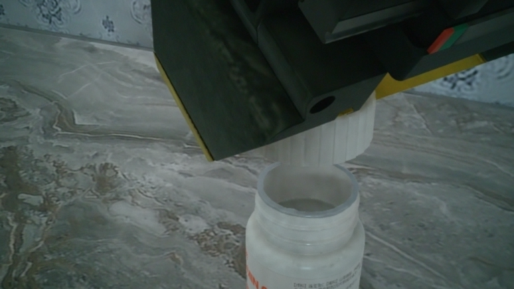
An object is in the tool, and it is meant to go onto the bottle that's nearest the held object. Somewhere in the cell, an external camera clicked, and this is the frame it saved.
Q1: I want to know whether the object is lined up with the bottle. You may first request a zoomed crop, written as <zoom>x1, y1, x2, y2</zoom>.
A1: <zoom>230, 90, 410, 270</zoom>
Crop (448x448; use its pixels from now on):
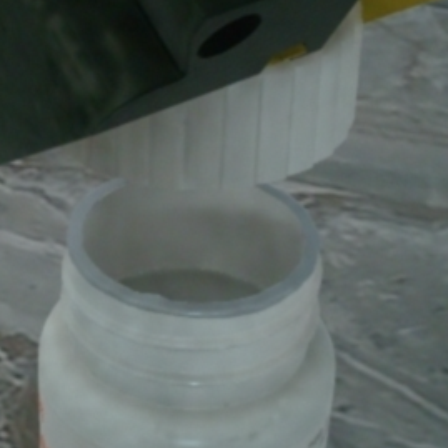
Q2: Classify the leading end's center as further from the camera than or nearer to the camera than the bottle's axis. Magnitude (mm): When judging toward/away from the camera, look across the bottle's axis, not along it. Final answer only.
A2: 3 mm nearer
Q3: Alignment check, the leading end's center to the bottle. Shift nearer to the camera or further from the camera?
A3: Further
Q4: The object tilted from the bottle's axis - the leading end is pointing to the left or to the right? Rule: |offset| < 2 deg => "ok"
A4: ok
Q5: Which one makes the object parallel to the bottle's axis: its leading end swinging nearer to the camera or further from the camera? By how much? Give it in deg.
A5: 1 deg nearer
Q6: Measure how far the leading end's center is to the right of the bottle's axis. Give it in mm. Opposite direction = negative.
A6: -1
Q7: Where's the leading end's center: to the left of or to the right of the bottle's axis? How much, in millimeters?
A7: 1 mm left
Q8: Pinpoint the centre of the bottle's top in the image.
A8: (192, 232)
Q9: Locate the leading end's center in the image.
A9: (192, 101)
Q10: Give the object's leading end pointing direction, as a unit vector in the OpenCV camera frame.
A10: [0.01, 0.84, 0.54]
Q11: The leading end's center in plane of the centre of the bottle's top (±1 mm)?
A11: No
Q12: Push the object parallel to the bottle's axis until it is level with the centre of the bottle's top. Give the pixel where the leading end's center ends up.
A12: (185, 246)
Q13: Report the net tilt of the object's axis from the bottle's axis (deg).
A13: 1
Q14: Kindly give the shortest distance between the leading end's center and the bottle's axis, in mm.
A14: 3
